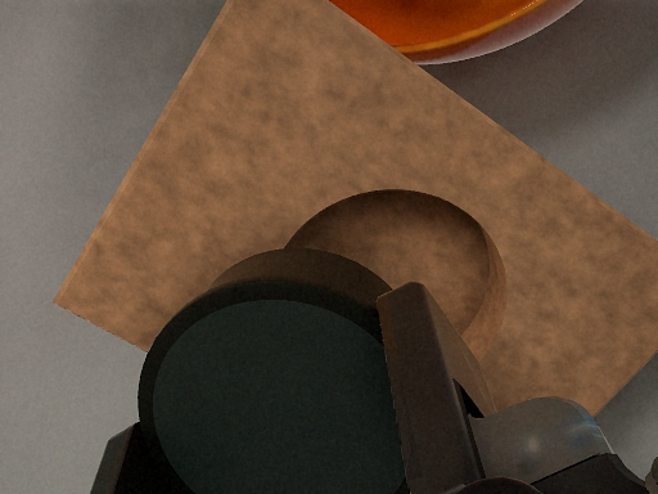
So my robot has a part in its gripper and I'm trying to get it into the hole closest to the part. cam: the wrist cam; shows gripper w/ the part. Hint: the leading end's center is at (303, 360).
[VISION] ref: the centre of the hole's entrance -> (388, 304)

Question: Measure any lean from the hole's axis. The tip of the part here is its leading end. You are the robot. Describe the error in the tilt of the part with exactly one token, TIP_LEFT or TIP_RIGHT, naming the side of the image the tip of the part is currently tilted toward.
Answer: TIP_RIGHT
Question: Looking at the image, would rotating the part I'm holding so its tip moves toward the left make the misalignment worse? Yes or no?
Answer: No
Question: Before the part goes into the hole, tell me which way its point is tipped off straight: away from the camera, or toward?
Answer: Away
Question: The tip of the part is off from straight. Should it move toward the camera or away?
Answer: toward
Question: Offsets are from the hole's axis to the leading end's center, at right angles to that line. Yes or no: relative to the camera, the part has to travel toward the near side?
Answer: Yes
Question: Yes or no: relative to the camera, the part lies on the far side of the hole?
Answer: Yes
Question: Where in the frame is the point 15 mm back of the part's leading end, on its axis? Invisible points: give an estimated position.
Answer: (288, 405)
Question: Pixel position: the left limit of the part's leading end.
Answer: (189, 366)
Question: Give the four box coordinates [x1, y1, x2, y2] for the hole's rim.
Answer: [268, 189, 507, 404]
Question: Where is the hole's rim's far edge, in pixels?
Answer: (397, 404)
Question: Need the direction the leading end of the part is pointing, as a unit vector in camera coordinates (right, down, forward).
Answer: [0.12, -0.32, 0.94]
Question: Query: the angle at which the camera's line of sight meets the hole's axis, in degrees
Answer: 27.8
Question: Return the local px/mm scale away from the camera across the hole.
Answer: 4.8
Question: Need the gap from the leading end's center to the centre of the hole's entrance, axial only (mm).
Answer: 4.4
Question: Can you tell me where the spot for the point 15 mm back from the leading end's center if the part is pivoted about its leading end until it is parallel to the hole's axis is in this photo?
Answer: (303, 410)
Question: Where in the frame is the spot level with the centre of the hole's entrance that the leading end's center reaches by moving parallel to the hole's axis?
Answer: (303, 347)
